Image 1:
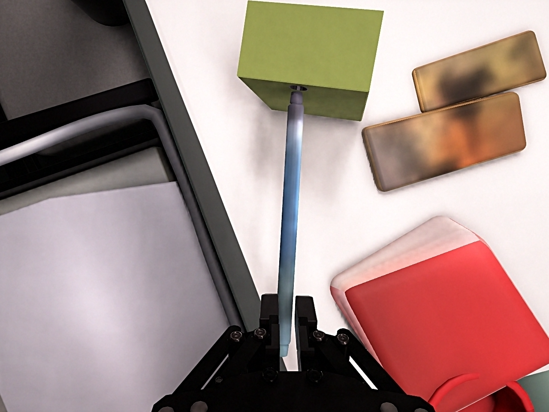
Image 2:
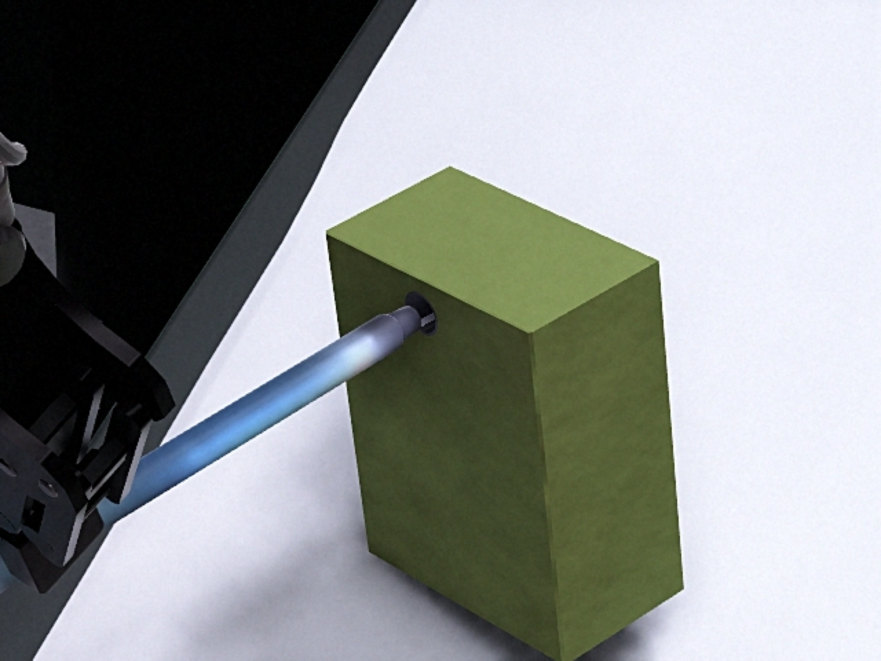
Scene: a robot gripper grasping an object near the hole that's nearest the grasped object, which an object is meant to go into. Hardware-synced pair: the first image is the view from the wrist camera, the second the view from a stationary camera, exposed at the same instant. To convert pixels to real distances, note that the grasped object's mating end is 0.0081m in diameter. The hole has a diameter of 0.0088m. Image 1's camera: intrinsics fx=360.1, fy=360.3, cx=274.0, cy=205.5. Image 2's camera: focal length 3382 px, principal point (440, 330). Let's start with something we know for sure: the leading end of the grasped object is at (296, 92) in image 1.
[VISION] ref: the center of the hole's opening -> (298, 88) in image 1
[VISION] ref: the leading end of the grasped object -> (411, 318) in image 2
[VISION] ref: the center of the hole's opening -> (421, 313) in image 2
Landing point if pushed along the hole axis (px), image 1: (297, 88)
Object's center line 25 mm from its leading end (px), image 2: (327, 368)

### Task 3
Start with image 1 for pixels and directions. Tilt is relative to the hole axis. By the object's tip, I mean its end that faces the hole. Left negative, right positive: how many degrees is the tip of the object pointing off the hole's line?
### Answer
-6°

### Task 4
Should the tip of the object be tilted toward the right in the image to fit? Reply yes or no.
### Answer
yes
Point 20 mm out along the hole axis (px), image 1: (291, 128)
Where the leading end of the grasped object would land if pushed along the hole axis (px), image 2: (419, 313)

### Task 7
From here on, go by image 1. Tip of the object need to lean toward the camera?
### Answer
Yes

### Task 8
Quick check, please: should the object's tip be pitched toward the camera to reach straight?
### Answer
Yes
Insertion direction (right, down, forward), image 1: [0.16, -0.98, -0.10]
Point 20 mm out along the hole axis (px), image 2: (347, 354)
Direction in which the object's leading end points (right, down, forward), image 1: [0.06, -1.00, -0.03]

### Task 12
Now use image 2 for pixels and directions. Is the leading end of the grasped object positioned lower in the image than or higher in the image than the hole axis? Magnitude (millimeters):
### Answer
Higher, 0.2 mm

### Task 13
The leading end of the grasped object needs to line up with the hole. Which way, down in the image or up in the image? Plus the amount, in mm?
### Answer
Down, 0.2 mm
